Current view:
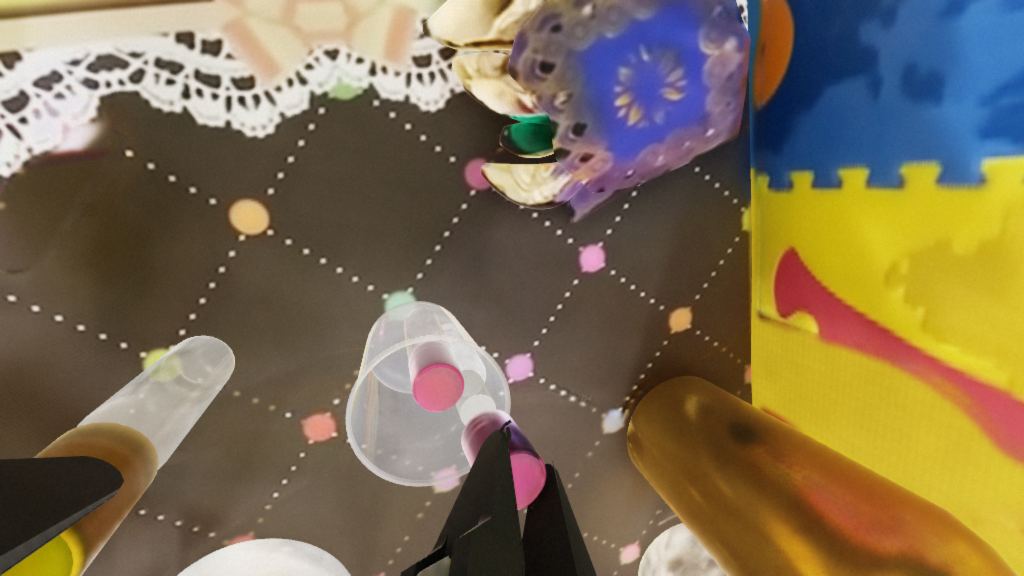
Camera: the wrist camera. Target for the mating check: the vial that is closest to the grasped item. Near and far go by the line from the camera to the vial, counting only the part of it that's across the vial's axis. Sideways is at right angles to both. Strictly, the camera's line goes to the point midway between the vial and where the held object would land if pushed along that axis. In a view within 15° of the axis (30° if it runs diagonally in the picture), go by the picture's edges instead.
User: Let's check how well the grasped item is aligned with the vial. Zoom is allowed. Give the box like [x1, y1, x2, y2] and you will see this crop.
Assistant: [400, 330, 580, 510]
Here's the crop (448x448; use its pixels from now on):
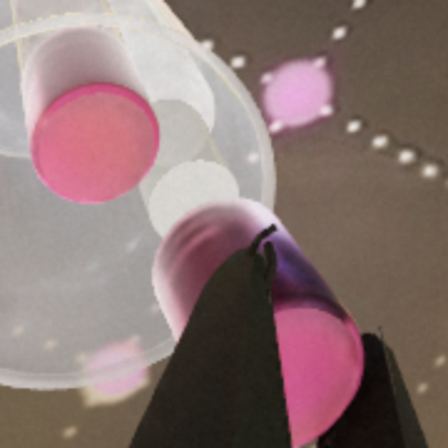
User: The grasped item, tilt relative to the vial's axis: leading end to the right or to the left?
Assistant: Left
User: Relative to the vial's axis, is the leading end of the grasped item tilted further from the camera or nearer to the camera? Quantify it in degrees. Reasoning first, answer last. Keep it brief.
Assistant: If it were straight, the grasped item would be seen about 34° from end-on
It's seen about 32° from end-on
Its back end leans 34 - 32 = 2° nearer to the camera, so its leading end points further from the camera
=> Further, 2 deg
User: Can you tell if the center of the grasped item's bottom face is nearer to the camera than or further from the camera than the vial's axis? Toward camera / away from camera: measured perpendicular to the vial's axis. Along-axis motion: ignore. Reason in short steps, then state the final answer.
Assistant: Leading end at (222, 264), vial at (194, 203)
Gap along the axis ≈ 18.8 mm
Pushed straight on, it lands at (189, 190)
Its miss has a component of 14.0 px nearer to the camera
Scale that way ≈ 6.55 px/mm
Offset = 14.0 / 6.55 = 2.1 mm
=> Nearer
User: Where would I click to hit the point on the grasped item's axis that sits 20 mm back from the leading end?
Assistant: (277, 358)
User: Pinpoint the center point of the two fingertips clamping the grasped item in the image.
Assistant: (295, 289)
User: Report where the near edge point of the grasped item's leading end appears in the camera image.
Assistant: (196, 206)
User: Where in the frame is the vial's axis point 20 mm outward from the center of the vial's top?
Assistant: (230, 284)
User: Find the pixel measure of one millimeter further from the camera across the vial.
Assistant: 6.5
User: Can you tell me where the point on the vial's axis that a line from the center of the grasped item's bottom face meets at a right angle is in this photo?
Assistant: (227, 278)
